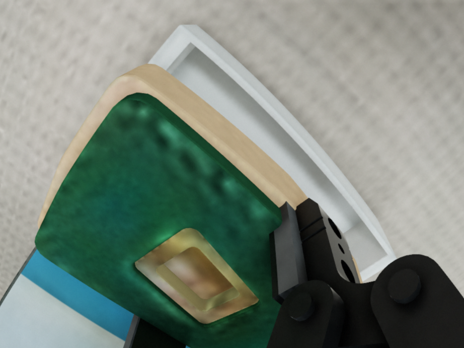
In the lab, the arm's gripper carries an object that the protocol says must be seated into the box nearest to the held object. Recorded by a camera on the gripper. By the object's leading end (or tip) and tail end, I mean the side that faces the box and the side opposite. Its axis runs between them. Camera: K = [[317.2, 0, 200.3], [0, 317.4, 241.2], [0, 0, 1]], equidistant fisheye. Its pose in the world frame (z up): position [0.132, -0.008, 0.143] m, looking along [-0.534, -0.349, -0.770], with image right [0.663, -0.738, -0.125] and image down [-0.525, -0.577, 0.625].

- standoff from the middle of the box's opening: 12 mm
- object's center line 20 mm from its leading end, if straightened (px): (208, 265)
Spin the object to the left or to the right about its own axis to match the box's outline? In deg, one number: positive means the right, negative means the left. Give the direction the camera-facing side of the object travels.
0
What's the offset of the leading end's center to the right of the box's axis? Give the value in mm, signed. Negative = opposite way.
-8
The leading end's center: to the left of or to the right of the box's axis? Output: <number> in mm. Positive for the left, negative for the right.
8
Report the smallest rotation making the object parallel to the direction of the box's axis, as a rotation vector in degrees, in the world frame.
[-1, 1, 0]
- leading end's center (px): (213, 229)
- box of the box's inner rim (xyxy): [67, 41, 387, 331]
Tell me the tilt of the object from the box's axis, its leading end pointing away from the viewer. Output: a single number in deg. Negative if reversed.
-1
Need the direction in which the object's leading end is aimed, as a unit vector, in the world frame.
[0.01, 0.01, -1.00]
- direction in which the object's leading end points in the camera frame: [0.13, -0.64, 0.76]
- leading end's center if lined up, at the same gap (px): (232, 245)
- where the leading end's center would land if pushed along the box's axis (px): (216, 210)
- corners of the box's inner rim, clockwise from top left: (191, 41), (387, 256), (253, 331), (67, 199)
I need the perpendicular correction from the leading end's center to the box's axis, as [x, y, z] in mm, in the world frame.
[-0.6, -10.4, 0.0]
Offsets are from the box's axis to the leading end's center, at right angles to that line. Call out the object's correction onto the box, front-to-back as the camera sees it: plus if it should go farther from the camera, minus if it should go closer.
+7 mm
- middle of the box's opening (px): (233, 227)
